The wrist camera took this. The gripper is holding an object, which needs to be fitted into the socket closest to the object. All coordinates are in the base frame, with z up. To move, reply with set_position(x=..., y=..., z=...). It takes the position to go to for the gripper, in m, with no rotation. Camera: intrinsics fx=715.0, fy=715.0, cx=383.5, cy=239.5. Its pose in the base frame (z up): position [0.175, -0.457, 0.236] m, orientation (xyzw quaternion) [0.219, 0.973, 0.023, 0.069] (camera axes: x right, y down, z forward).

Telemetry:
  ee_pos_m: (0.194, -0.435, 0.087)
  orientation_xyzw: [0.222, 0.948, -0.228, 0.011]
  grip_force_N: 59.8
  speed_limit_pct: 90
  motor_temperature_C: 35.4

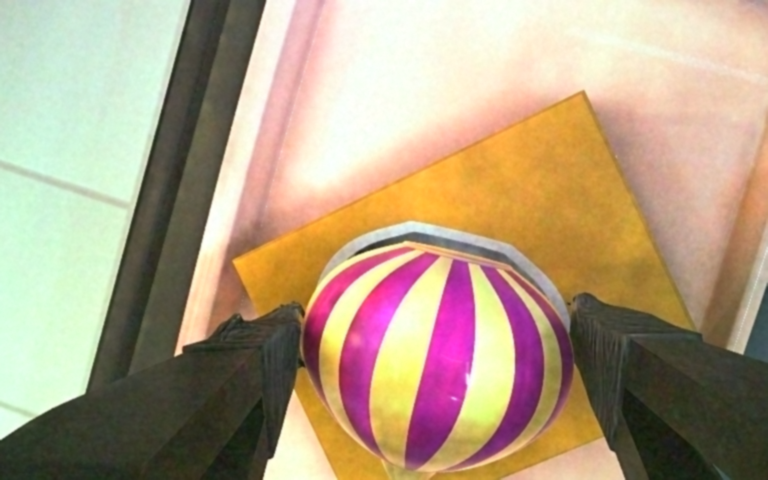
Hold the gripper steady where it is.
set_position(x=0.194, y=-0.435, z=0.087)

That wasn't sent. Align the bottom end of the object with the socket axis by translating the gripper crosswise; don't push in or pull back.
set_position(x=0.194, y=-0.435, z=0.087)
